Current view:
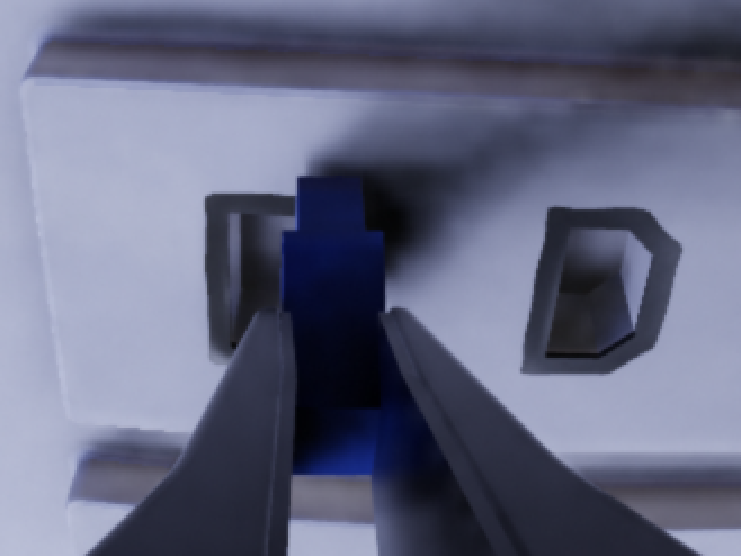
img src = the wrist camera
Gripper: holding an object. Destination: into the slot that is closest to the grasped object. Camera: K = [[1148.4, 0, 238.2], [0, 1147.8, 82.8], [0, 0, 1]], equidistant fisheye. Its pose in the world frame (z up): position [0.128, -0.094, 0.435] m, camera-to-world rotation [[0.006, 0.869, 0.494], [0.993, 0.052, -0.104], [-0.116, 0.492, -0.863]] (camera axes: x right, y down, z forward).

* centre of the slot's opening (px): (262, 286)
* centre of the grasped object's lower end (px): (325, 244)
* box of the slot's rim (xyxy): [226, 212, 298, 353]
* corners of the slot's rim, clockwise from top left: (226, 212), (298, 216), (294, 353), (229, 348)
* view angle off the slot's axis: 40°
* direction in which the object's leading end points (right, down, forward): [0.03, -0.56, 0.83]
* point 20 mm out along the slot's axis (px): (241, 417)
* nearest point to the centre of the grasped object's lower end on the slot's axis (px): (261, 292)
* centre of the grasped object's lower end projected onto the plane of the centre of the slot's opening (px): (326, 238)
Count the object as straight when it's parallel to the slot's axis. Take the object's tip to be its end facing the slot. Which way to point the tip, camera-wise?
Away from the camera.
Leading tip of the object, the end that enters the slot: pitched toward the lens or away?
Toward the lens
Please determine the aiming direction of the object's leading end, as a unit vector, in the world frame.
[-0.08, -0.08, -0.99]
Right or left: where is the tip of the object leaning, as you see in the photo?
left
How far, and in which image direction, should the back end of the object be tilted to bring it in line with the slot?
5° to the left
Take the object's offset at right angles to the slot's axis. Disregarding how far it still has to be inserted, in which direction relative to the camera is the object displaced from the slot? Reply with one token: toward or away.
toward
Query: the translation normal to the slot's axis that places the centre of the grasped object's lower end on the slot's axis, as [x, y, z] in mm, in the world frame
[7.1, -6.7, 0.0]
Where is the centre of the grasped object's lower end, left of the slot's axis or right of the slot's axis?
right
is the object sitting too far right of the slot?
yes
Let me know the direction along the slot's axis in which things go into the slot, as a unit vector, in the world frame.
[0.00, 0.00, -1.00]
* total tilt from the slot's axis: 7°
